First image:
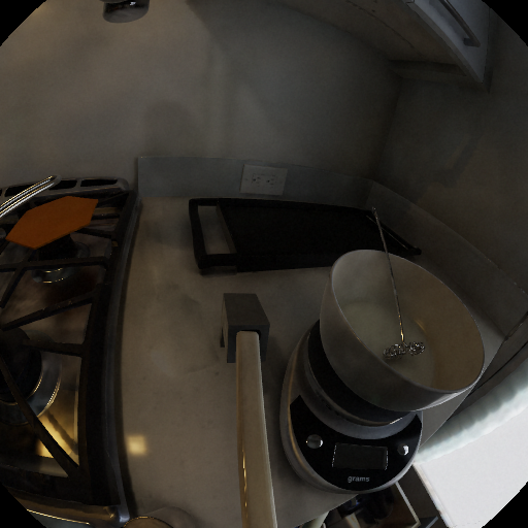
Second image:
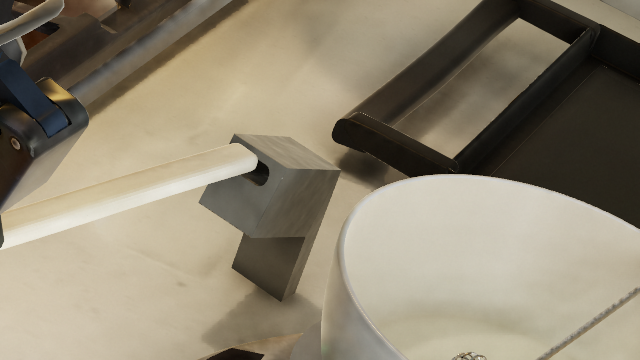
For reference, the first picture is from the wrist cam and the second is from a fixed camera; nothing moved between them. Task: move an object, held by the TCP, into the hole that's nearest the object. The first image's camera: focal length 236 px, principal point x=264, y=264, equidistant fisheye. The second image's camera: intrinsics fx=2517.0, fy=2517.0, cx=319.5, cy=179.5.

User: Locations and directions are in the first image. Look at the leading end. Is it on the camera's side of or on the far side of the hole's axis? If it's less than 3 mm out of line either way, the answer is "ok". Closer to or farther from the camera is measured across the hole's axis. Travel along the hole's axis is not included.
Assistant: Camera's side

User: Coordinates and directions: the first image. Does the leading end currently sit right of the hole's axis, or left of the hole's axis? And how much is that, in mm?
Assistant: Left, 1 mm

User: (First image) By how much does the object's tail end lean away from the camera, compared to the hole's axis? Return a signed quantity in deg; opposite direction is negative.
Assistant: 16

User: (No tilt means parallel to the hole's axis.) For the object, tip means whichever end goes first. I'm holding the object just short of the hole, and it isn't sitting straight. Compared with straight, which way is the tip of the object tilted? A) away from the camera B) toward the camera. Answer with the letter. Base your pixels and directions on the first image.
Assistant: B

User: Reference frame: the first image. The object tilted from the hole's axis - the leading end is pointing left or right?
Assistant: Right

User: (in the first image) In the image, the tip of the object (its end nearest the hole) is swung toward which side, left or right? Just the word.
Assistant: right
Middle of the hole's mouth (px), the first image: x=250, y=335
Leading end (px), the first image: x=247, y=333
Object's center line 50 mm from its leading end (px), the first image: x=250, y=401
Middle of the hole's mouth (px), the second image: x=252, y=169
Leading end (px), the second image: x=247, y=155
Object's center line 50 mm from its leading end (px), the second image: x=169, y=180
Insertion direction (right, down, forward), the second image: [0.42, 0.01, 0.91]
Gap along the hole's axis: 5 mm
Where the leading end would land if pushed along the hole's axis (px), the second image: x=252, y=155
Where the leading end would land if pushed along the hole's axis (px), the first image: x=246, y=329

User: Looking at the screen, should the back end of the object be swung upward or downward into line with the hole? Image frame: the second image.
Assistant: upward

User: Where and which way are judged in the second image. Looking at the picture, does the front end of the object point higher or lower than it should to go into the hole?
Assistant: higher
